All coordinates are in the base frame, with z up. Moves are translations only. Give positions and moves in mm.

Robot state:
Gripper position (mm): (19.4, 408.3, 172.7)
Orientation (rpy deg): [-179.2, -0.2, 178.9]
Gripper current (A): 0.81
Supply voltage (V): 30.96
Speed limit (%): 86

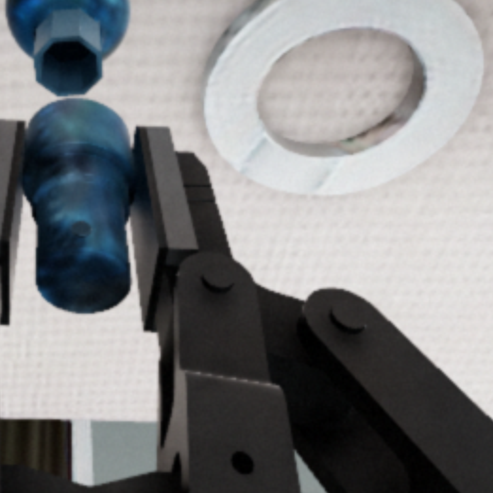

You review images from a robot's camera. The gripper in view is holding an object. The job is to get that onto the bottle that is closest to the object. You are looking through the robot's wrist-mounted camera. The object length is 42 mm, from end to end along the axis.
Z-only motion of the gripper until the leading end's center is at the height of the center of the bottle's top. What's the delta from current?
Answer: (0.0, 0.0, -23.9)
